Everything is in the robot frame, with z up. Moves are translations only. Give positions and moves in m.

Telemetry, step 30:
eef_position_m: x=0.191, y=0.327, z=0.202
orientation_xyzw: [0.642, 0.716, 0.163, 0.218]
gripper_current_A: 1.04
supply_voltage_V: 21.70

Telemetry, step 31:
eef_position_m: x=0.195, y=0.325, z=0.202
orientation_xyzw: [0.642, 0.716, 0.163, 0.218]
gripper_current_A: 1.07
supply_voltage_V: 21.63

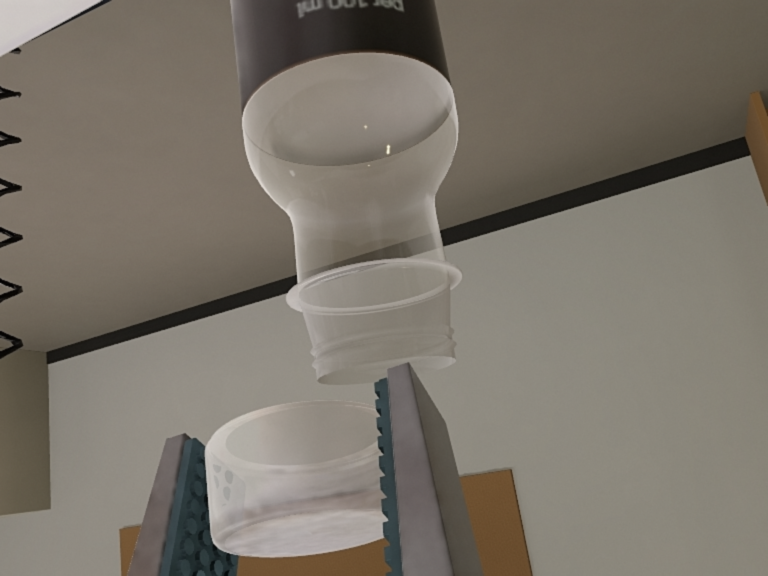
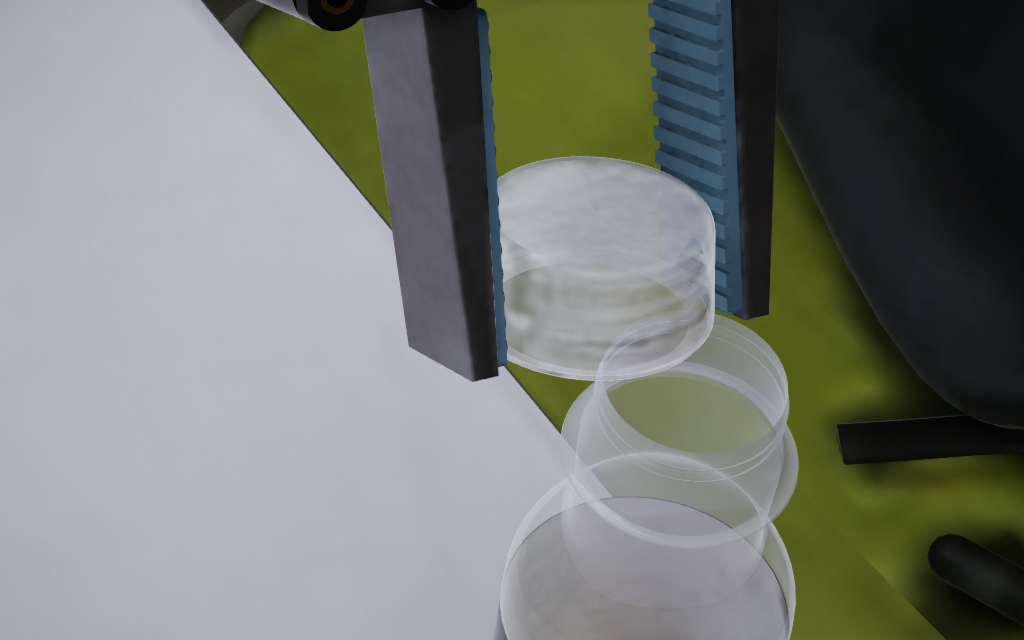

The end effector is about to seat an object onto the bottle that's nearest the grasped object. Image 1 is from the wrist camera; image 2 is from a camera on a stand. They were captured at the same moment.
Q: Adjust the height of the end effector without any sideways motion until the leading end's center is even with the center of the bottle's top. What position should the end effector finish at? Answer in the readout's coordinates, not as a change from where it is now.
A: x=0.195, y=0.325, z=0.187
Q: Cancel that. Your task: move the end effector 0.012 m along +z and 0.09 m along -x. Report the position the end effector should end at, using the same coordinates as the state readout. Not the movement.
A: x=0.105, y=0.325, z=0.214
